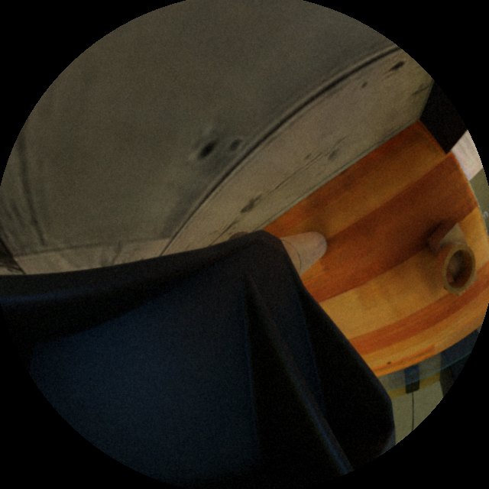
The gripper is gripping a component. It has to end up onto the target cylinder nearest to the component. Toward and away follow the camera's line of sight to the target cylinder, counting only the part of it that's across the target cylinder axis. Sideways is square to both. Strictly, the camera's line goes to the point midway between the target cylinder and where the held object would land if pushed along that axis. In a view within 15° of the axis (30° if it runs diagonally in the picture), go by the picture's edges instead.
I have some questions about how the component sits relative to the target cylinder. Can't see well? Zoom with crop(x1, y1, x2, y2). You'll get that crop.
crop(230, 220, 330, 320)
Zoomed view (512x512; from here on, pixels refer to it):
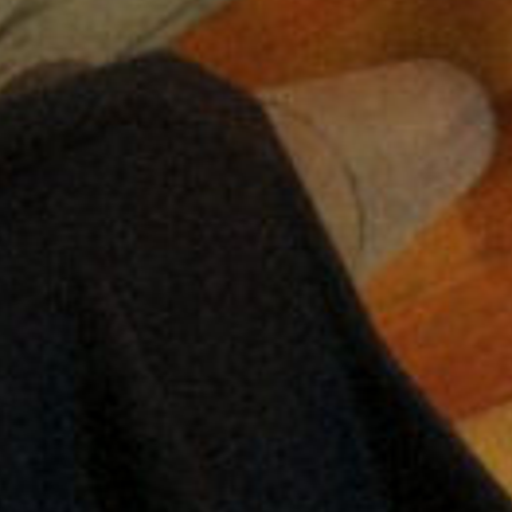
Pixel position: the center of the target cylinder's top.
(244, 223)
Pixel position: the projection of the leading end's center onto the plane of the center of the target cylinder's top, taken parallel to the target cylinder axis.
(270, 222)
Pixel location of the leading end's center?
(242, 236)
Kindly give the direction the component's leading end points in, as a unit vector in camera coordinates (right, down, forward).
[0.72, 0.13, 0.68]
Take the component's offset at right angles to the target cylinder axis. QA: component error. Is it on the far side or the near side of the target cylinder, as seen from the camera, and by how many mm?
Near side, 3.1 mm
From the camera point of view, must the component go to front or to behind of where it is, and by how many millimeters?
To behind, 3.1 mm
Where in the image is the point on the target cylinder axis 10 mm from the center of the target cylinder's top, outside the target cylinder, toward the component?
(204, 242)
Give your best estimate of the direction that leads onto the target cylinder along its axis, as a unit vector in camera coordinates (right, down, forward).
[0.59, -0.11, 0.80]
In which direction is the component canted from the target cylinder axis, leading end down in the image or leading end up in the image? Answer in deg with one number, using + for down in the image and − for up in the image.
17
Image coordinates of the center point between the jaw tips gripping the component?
(84, 185)
